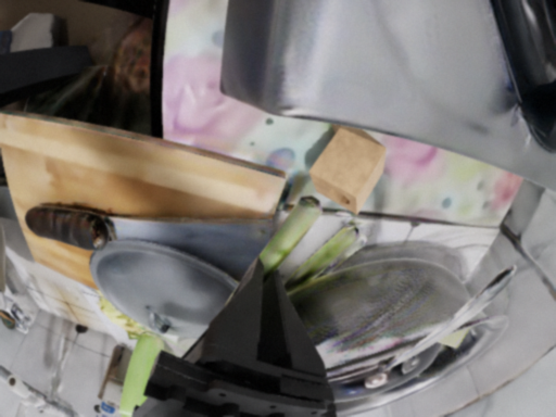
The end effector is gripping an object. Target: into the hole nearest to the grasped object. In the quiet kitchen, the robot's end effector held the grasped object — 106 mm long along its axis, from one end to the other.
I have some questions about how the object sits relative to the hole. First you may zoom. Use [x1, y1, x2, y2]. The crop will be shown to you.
[230, 140, 380, 290]
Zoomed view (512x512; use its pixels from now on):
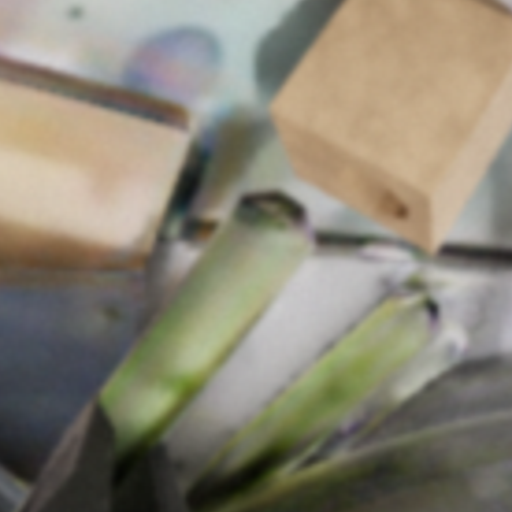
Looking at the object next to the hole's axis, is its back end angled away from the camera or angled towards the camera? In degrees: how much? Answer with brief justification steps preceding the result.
If it were straight, the object would be seen about 76° from end-on
It's seen about 91° from end-on
Its back end leans 91 - 76 = 15° away from the camera, so its leading end points towards the camera
=> 15 degrees away
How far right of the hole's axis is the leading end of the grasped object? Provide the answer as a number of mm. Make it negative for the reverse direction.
-11.0
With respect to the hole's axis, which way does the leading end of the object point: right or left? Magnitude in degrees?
1 degree right
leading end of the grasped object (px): (293, 198)
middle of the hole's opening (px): (371, 192)
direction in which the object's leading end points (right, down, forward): [0.57, -0.81, -0.14]
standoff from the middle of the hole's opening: 11.8 mm
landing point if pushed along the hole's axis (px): (330, 146)
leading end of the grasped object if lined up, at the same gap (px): (337, 243)
